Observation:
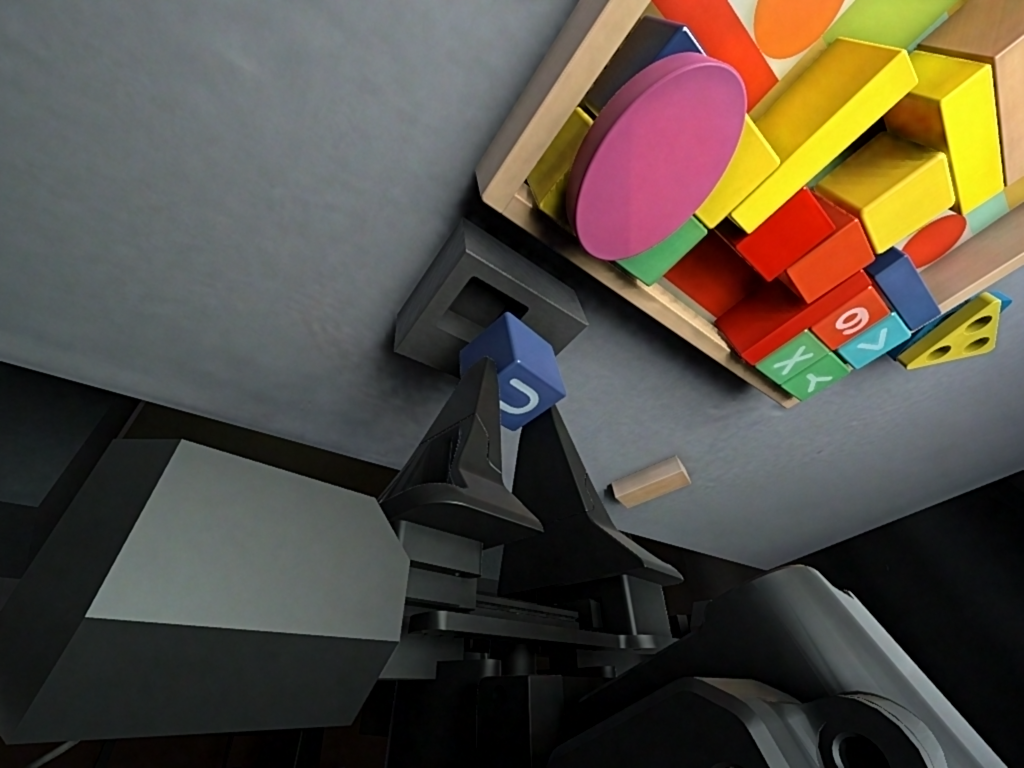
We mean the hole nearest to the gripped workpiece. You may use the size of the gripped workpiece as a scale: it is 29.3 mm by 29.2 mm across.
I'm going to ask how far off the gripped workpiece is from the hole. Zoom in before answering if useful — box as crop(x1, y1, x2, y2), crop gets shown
crop(410, 240, 610, 440)
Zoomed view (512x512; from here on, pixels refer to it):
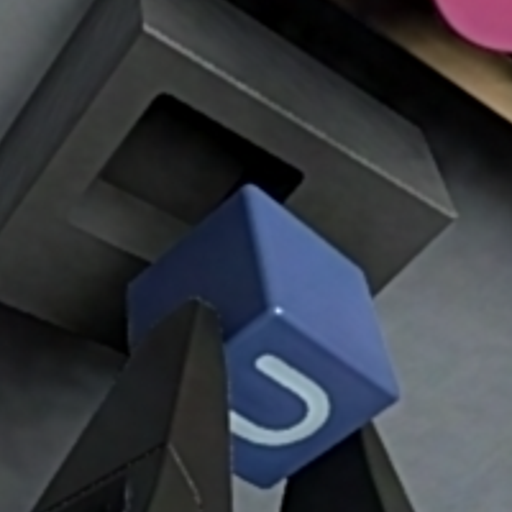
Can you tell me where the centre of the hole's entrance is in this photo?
[185, 197]
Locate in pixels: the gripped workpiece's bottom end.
[245, 279]
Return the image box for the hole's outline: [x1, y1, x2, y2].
[62, 88, 308, 288]
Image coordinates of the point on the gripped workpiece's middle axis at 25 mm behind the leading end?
[266, 388]
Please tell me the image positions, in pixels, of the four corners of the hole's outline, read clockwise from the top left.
[160, 88], [308, 174], [206, 288], [62, 220]
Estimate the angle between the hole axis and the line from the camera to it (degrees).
37°
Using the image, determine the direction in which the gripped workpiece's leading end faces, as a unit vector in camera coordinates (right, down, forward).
[-0.14, -0.71, 0.69]
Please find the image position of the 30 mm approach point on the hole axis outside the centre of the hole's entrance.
[202, 318]
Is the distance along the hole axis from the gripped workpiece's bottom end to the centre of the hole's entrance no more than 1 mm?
no
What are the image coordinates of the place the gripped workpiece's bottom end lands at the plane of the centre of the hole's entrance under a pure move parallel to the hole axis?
[236, 229]
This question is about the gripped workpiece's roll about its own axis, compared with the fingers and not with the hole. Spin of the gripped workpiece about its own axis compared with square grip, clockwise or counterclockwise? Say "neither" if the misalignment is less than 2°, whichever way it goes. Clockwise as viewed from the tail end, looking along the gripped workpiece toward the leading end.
neither
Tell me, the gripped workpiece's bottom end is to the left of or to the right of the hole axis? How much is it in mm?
right, 7.7 mm
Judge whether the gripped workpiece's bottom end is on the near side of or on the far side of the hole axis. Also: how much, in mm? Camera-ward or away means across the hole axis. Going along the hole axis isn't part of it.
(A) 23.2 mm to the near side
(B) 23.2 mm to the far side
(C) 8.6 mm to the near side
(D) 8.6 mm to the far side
D
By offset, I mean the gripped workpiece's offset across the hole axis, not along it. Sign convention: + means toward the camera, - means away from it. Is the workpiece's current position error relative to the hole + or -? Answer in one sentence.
The error is -.
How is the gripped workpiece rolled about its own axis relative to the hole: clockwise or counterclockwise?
clockwise
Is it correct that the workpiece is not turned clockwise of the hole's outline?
No
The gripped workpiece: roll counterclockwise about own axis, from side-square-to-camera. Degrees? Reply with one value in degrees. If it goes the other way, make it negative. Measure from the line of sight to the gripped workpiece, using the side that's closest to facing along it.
35
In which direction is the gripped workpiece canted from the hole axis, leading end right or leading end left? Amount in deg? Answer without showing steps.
0°
